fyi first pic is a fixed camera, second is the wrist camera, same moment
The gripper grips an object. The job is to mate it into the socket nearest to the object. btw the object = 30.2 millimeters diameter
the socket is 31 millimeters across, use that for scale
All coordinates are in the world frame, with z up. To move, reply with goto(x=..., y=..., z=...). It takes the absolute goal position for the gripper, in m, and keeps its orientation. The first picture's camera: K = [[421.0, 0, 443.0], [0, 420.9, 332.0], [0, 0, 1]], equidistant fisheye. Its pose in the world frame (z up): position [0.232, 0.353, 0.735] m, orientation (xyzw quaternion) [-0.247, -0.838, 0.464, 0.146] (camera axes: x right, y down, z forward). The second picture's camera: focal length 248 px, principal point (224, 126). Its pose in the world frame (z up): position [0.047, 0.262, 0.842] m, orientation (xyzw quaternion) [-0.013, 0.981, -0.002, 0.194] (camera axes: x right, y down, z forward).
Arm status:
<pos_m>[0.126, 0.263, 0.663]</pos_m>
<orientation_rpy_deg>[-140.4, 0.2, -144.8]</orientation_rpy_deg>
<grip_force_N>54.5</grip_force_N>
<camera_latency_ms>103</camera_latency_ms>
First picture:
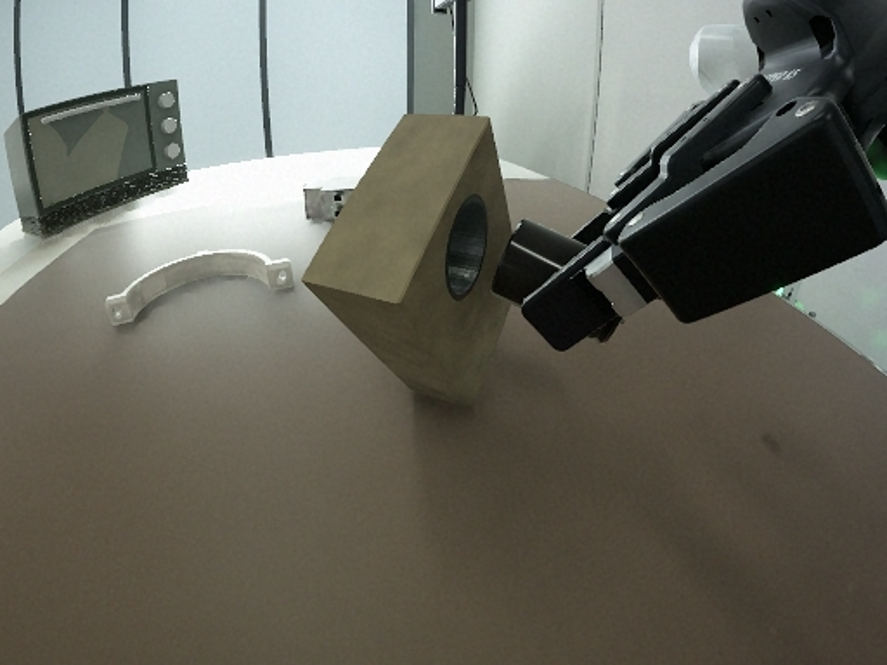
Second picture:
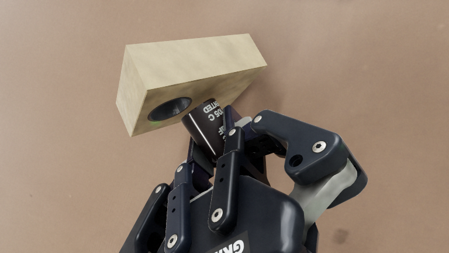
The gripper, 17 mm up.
goto(x=0.126, y=0.263, z=0.680)
